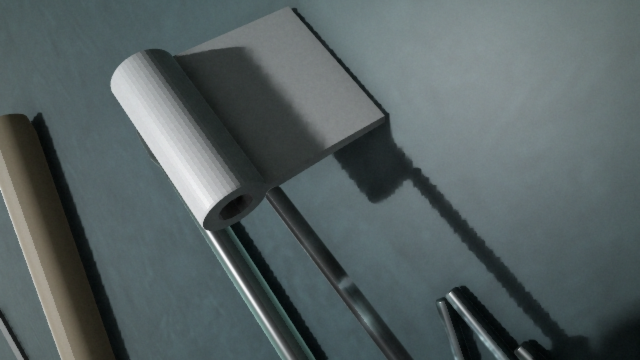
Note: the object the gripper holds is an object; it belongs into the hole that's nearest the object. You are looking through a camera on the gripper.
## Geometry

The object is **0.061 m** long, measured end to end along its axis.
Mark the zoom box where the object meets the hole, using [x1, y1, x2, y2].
[190, 100, 370, 280]
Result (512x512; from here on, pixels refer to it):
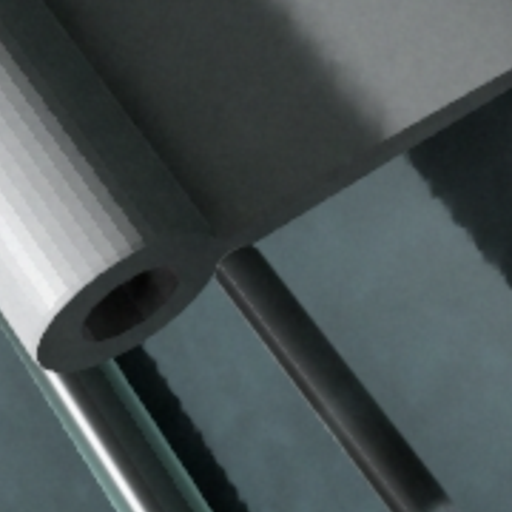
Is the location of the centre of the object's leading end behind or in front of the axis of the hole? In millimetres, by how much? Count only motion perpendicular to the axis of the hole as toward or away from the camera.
in front, 3 mm
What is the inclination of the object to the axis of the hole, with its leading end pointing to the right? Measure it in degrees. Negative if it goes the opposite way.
-1
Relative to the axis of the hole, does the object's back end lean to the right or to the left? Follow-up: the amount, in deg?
right, 1°
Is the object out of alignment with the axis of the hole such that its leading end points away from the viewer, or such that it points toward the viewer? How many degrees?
0°
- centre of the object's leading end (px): [232, 259]
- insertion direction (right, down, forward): [-0.58, -0.74, 0.33]
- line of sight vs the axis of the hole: 68°
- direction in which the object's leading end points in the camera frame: [-0.59, -0.73, 0.33]
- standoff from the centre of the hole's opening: 3 mm
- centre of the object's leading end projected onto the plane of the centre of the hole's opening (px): [210, 229]
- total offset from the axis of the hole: 9 mm
